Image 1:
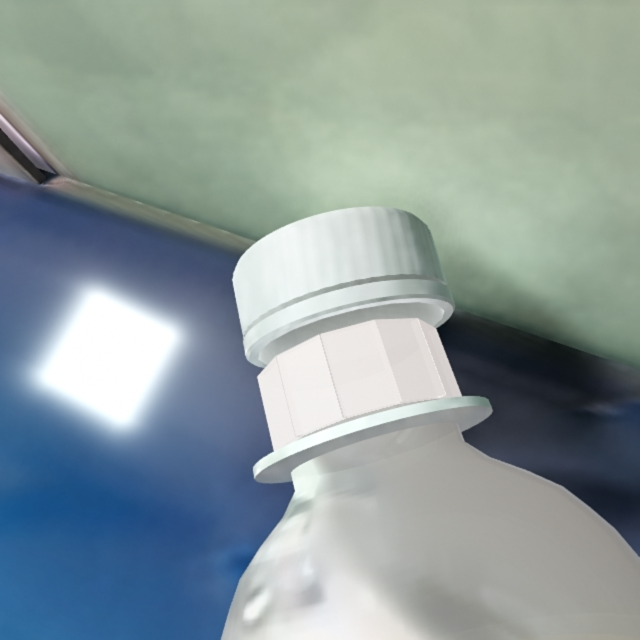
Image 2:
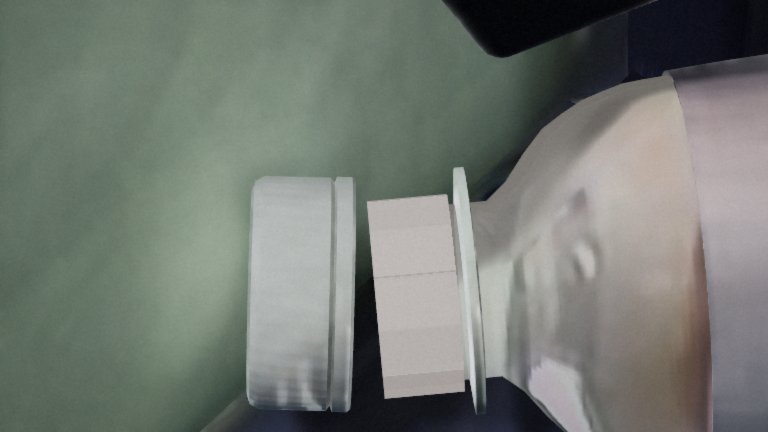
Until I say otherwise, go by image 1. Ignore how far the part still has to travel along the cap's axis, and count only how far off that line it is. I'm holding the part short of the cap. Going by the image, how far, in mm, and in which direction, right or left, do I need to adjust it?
2 mm, right
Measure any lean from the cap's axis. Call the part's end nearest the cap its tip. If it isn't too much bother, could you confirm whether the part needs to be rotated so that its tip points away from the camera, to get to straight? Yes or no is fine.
No
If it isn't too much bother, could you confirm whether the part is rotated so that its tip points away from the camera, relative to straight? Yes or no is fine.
Yes
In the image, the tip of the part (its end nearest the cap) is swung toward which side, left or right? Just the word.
left
